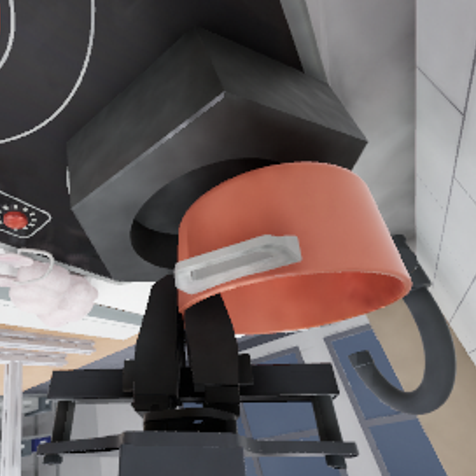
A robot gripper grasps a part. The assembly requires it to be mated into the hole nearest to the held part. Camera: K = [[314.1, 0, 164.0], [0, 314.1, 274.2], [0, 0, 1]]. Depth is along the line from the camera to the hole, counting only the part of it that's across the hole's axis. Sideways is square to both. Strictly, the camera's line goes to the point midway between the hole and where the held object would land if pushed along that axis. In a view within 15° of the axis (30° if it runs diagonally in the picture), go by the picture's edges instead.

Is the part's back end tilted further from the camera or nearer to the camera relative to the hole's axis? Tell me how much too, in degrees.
1° further

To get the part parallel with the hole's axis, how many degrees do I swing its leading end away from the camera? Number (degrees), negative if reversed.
1

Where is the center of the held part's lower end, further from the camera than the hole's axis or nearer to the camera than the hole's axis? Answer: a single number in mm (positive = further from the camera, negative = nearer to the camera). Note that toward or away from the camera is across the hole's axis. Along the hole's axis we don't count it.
-1.1
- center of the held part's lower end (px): (265, 219)
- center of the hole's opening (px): (215, 226)
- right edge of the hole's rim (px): (304, 191)
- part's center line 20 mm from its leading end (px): (273, 259)
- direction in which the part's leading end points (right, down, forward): [-0.05, -0.92, 0.38]
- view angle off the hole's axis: 57°
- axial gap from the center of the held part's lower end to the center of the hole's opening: 6.8 mm
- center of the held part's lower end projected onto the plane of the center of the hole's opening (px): (260, 207)
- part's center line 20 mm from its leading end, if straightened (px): (281, 257)
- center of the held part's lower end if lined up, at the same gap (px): (219, 238)
